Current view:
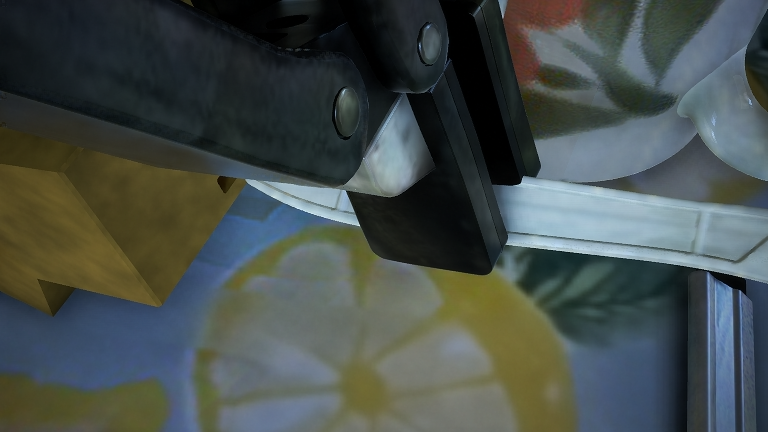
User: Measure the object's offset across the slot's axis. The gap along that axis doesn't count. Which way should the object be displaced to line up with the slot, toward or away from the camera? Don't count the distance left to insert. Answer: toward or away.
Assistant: toward
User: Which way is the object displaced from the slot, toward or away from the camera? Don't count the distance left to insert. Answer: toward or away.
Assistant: away
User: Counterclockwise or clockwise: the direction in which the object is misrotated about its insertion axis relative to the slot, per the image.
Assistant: counterclockwise
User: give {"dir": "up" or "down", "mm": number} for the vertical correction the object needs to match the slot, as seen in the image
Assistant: {"dir": "up", "mm": 1.5}
